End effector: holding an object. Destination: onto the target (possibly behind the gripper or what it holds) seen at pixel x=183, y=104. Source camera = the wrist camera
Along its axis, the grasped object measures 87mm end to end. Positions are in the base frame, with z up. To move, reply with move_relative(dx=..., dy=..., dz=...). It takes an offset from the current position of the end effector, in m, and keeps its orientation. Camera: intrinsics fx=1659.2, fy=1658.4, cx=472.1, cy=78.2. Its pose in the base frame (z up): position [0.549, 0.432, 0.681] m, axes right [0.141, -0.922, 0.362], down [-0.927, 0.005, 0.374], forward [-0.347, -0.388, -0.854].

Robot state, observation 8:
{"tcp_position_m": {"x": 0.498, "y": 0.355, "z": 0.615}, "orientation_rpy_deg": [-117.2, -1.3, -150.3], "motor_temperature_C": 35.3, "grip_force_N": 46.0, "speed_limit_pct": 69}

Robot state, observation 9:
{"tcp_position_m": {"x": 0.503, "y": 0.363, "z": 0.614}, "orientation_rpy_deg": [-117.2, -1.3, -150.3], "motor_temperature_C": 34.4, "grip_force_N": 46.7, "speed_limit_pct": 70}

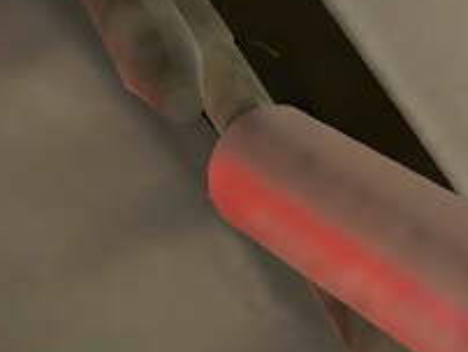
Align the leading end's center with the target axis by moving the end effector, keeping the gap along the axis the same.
move_relative(dx=-0.001, dy=0.004, dz=0.000)
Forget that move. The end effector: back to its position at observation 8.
move_relative(dx=-0.005, dy=-0.008, dz=0.001)
